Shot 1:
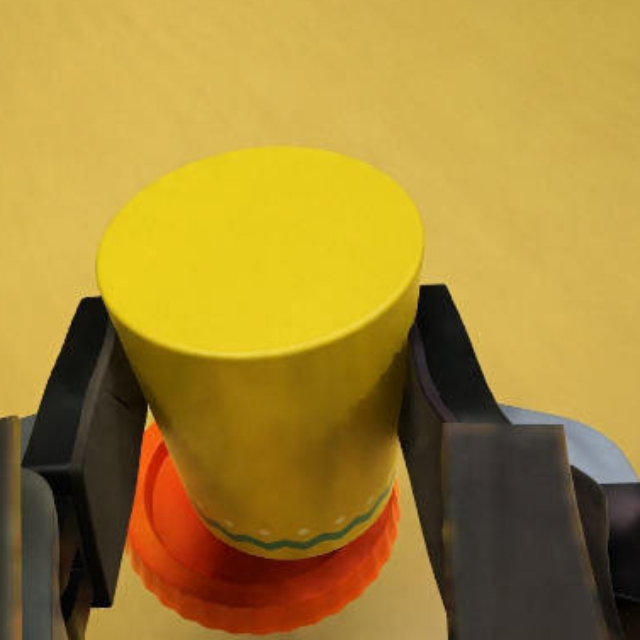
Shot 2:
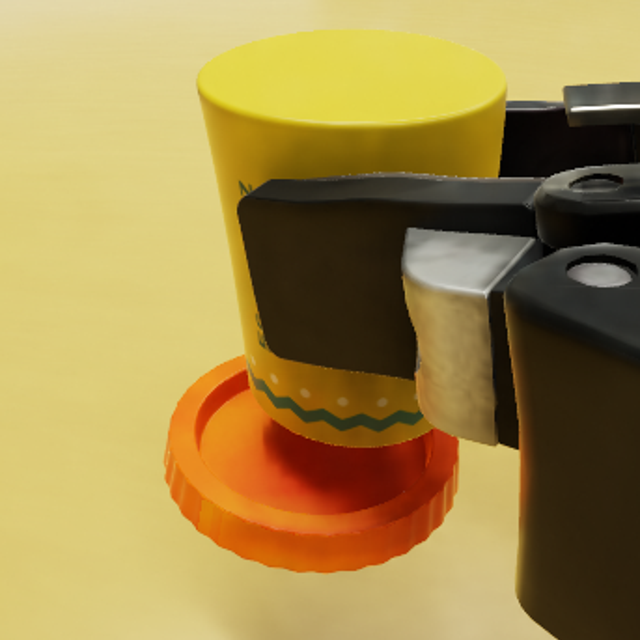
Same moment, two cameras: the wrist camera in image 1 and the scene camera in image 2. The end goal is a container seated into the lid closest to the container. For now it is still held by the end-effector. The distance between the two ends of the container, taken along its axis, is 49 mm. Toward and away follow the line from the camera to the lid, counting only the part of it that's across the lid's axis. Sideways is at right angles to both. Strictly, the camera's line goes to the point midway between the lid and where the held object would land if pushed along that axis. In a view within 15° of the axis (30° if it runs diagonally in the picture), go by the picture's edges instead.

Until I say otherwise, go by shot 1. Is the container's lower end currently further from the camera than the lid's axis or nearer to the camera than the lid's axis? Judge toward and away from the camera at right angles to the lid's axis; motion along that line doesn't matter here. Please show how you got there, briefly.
Shot 1: lower end at [289, 467], lid at [255, 479]
Shot 2: lower end at [354, 376], lid at [314, 427]
Let g be the gap along the axis, d the offset away from shot 1's camera, and s the offset to the right in shot 1
s ≈ 6.0 mm
In shot 1 it looks 1.2 mm out along the axis: 0.58 g + 0.82 d - 0.03 s = 1.2
In shot 2 it looks 6.0 mm across the axis (right is positive): -0.89 d + 0.45 s = 6.0
Solving: g = 7.6 mm, d = -3.7 mm
=> nearer
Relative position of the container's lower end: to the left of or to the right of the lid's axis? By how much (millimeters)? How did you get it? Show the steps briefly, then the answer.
Lower end at [289, 467], lid at [255, 479]
Gap along the axis ≈ 7.6 mm
Pushed straight in, it lands at [291, 493]
Its miss has a component of 34.5 px to the right
Scale that way ≈ 5.79 px/mm
Offset = 34.5 / 5.79 = 6.0 mm
=> 6.0 mm right
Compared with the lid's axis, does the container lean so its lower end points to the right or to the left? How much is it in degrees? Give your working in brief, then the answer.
Lower end at [289, 467]
30 mm back along its center line: [271, 340]
If it were straight, that would be at [277, 341]
The difference has a component of 5.7 px to the left
At about 7.07 px/mm, that's 5.7 / 7.07 = 0.8 mm
Its upper end leans asin(0.8 / 30) = 2° that way, so its lower end points to the right
=> 2° right
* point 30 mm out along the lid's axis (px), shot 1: [238, 363]
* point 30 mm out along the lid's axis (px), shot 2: [320, 257]
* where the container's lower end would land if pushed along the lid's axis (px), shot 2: [351, 415]
